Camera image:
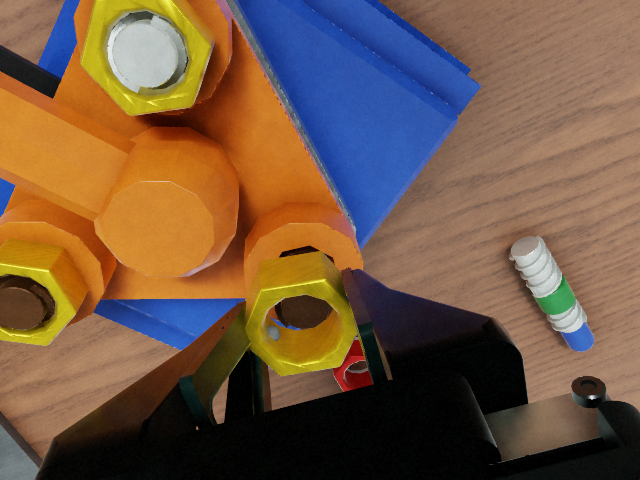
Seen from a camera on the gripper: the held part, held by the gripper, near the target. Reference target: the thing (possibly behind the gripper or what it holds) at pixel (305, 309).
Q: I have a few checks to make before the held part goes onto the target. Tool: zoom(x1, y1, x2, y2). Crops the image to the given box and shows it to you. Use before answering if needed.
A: zoom(190, 180, 390, 380)
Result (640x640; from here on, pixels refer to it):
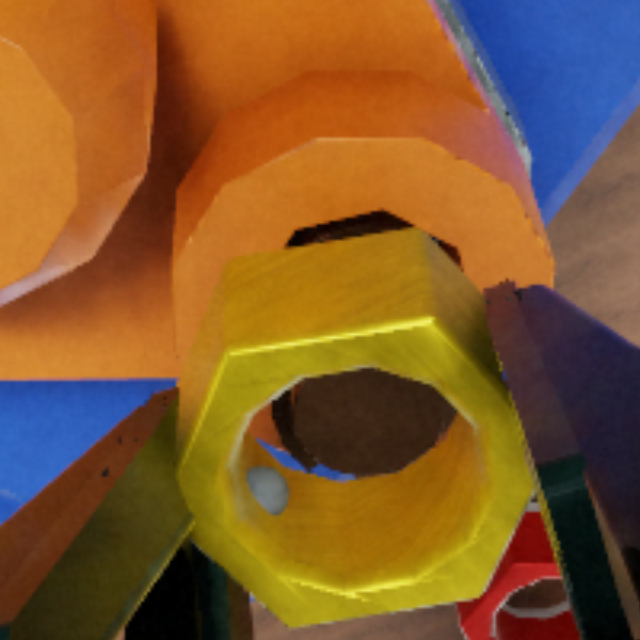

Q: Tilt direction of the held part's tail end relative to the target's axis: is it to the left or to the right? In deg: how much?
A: Left, 1°

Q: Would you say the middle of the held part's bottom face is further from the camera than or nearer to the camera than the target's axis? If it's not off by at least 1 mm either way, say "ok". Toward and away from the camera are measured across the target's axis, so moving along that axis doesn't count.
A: Nearer

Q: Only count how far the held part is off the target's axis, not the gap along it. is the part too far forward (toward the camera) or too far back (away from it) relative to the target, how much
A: too far forward, 13.5 mm
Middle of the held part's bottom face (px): (350, 378)
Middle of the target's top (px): (370, 414)
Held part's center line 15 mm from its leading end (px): (357, 475)
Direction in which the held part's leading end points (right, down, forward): [-0.07, -0.45, 0.89]
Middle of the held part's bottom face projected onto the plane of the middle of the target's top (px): (343, 303)
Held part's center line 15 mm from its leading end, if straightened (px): (360, 477)
